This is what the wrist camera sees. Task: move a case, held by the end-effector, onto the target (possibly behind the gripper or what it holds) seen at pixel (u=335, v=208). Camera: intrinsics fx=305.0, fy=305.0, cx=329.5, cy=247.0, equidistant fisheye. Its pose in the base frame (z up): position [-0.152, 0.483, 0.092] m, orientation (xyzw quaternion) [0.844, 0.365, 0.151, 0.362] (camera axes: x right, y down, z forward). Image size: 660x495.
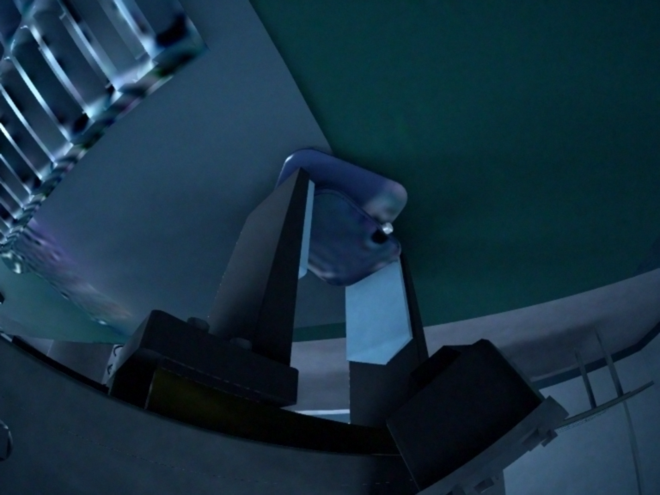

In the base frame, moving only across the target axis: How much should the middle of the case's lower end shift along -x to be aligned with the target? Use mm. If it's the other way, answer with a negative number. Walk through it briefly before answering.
Move right ≈ -0.8 mm, along [0.67, 0.74, 0.00]
Move to the far side ≈ -9.7 mm, along [0.74, -0.67, 0.00]
x: -0.8 × 0.67 + -9.7 × 0.74 = -7.7 mm
Answer: 7.7

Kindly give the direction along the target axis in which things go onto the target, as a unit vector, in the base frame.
[0.00, 0.00, -1.00]

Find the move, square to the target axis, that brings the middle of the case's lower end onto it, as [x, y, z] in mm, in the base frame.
[-7.7, 5.9, 0.0]

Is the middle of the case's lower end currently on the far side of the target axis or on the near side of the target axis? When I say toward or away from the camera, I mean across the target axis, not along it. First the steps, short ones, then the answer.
Leading end at [337, 235], target at [335, 208]
Gap along the axis ≈ 4.0 mm
Pushed straight on, it lands at [337, 228]
Its miss has a component of 19.5 px to the far side
Scale that way ≈ 2.01 px/mm
Offset = 19.5 / 2.01 = 9.7 mm
Answer: far side

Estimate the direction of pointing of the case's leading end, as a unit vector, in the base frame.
[0.01, 0.01, -1.00]

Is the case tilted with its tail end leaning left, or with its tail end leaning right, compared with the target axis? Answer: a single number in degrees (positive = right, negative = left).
-1

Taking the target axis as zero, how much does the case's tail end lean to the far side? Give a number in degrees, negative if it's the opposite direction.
0
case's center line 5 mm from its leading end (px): [337, 245]
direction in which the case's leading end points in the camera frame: [0.02, -0.72, 0.69]
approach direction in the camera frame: [0.01, -0.72, 0.69]
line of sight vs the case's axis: 44°
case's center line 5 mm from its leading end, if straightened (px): [338, 245]
